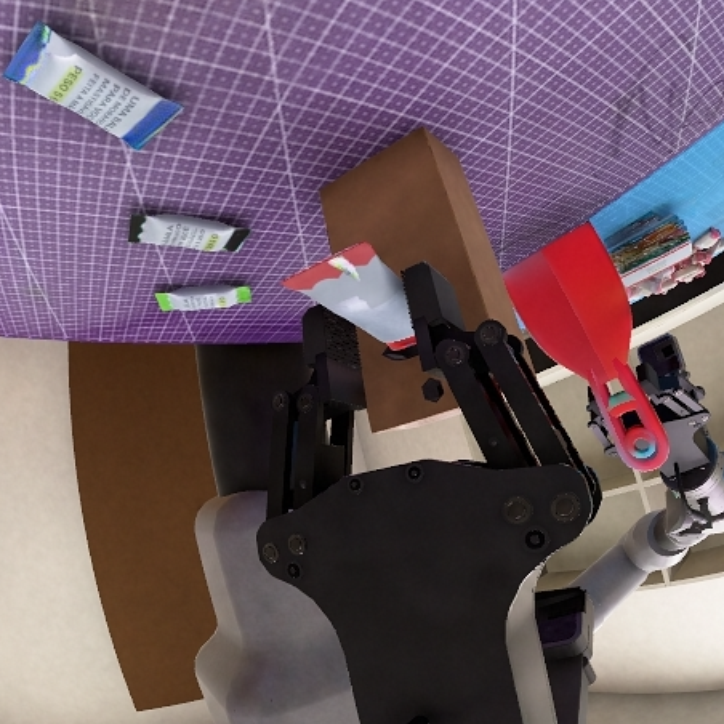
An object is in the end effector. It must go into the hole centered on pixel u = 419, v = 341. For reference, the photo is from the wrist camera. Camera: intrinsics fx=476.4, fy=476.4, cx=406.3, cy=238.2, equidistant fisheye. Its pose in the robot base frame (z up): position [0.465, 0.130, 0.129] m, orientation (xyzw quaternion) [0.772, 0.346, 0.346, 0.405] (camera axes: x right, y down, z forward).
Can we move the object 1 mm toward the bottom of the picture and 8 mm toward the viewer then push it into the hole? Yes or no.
No. That move goes the wrong way. Tilt the object's tail end 13 degrees toward the bottom of the picture, pivoting on its leading end. Move the object 1 mm toward the bottom of the picture and 8 mm away from the viewer. Then push it straight in.
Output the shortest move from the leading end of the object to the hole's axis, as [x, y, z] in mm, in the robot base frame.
[0.0, -7.3, -2.2]
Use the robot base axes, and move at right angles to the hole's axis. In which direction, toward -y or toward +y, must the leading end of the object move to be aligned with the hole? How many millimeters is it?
7 mm -y
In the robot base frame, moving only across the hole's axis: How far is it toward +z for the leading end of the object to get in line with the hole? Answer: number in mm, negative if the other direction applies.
-2
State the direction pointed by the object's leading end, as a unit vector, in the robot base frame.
[0.97, -0.11, 0.21]
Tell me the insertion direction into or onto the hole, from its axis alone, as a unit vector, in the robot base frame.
[1.00, 0.00, 0.00]
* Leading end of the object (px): x=427, y=338
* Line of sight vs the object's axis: 32 degrees
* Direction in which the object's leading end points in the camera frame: [0.47, 0.47, 0.75]
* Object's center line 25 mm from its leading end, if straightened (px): x=388, y=332
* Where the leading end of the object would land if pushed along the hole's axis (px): x=437, y=340
